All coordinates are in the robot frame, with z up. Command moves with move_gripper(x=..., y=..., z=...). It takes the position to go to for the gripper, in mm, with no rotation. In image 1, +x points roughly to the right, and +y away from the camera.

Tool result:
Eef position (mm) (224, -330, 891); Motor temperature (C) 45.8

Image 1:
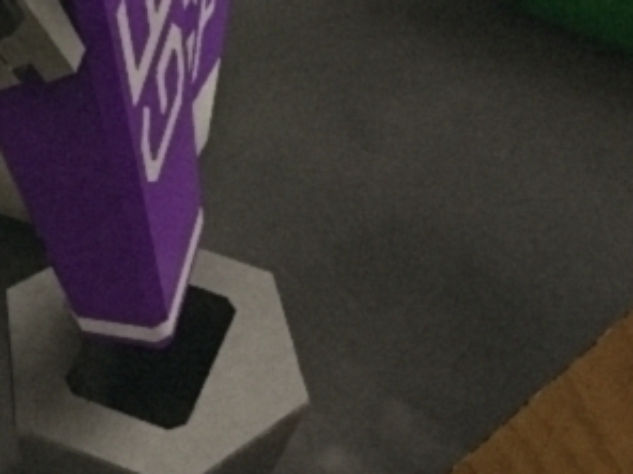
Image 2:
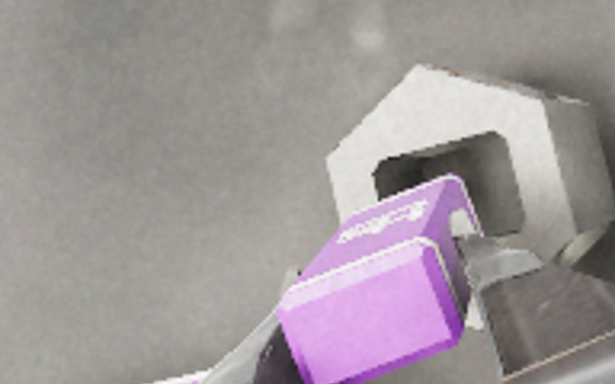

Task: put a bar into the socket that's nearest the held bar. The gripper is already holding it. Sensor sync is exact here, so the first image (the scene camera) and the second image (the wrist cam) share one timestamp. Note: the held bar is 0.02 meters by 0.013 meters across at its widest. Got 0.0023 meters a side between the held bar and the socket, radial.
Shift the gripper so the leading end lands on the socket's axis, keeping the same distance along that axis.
move_gripper(x=225, y=-336, z=891)
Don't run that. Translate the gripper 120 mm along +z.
move_gripper(x=224, y=-330, z=1011)
